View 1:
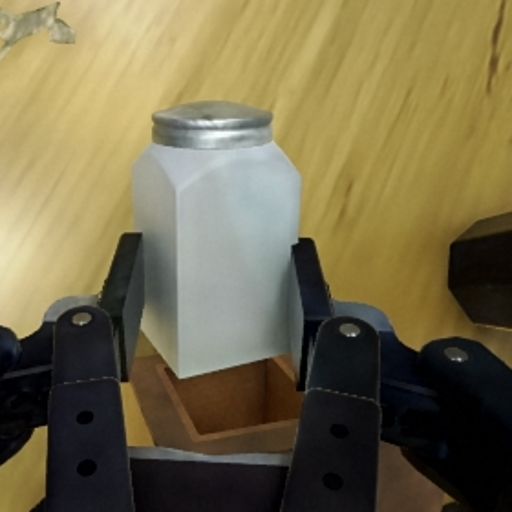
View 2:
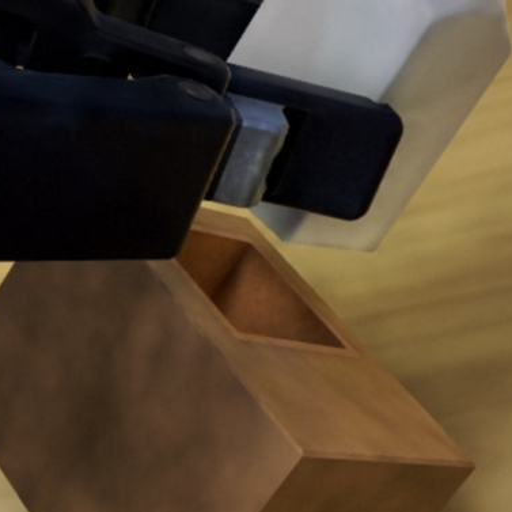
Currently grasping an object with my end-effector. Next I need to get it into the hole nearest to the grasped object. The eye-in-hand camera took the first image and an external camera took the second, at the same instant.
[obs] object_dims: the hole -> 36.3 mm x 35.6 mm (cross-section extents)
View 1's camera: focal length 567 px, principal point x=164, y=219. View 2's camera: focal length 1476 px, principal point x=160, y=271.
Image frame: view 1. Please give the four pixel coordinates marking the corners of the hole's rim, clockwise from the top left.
x=163, y=367, x=267, y=353, x=323, y=413, x=199, y=435
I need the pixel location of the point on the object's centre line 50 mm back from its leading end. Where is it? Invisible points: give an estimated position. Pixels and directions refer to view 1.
x=211, y=169
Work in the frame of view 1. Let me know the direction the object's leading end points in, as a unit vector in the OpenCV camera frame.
[0.02, 0.96, 0.29]
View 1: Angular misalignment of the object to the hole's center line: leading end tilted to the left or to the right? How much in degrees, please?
Right, 1.0°
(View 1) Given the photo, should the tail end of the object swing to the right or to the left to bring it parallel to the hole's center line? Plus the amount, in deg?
Right, 1.0°
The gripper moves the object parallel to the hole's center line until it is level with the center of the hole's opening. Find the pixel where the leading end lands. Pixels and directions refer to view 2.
x=232, y=262
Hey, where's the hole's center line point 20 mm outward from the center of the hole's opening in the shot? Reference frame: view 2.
x=299, y=206
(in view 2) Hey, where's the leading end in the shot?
x=275, y=200
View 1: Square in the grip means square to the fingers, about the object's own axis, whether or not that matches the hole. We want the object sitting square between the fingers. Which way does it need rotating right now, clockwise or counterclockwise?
It needs rotating clockwise, by 27.4°.
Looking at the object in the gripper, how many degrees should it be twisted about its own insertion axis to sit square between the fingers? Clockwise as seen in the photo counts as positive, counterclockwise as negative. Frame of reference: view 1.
27.4°
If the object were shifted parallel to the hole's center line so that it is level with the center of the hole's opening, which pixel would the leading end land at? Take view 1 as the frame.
x=209, y=387
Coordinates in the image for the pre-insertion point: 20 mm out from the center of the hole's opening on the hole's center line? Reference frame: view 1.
x=240, y=327
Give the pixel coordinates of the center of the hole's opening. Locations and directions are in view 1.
x=237, y=389
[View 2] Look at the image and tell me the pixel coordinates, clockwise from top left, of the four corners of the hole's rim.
x=139, y=217, x=250, y=242, x=348, y=349, x=237, y=332
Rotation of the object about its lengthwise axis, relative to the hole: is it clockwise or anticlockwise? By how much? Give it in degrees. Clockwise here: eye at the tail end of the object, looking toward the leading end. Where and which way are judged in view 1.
Anticlockwise, 6.3°
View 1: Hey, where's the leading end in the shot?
x=210, y=338
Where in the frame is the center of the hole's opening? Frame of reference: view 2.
x=244, y=283
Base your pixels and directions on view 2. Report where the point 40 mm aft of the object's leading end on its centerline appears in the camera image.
x=383, y=34
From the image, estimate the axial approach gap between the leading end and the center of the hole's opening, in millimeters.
16.4 mm
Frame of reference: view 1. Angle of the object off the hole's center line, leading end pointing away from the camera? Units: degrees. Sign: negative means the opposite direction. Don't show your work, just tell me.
1.5
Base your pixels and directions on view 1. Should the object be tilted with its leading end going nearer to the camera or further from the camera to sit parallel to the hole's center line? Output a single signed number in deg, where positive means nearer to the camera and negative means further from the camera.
1.5
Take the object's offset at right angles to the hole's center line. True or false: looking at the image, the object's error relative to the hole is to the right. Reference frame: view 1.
False
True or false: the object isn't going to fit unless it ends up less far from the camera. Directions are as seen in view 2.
True
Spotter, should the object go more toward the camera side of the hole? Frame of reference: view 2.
Yes
